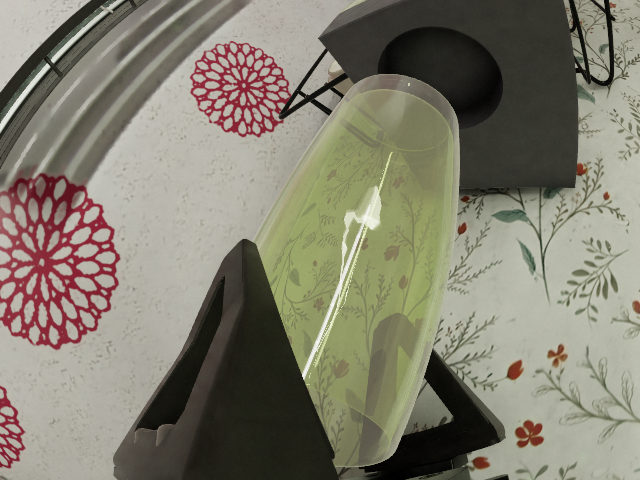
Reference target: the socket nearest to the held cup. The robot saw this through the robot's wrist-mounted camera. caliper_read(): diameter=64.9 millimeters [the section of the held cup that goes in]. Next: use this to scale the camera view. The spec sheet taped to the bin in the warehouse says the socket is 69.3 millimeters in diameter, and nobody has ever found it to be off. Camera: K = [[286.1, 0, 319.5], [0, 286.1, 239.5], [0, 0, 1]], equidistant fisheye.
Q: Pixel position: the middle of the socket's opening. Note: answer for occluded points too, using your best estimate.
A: (439, 83)
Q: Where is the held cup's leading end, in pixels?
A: (400, 117)
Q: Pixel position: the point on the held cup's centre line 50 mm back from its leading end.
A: (374, 200)
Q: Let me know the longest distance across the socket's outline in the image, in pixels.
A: 128 px
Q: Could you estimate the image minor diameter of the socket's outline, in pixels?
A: 99 px
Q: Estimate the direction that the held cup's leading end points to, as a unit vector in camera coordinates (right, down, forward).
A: [0.35, -0.90, 0.24]
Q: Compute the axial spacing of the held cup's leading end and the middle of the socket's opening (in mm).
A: 25.4 mm
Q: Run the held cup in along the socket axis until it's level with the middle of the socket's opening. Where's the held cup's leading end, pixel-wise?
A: (408, 89)
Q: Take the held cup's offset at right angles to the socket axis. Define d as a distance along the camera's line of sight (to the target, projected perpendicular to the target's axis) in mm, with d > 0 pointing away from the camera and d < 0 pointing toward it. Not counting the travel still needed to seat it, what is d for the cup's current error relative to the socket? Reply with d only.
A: 10.0
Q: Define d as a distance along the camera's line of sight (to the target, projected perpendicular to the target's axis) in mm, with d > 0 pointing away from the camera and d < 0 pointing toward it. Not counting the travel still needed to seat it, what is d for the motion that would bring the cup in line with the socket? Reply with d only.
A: -10.0
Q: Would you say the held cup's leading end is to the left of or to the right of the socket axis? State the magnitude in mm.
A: left, 15.7 mm
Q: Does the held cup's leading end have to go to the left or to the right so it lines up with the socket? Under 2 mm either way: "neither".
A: right
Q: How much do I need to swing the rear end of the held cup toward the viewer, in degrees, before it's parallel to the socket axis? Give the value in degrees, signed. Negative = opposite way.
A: +4
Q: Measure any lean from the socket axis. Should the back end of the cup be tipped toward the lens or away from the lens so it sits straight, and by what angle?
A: Toward the lens, 4°
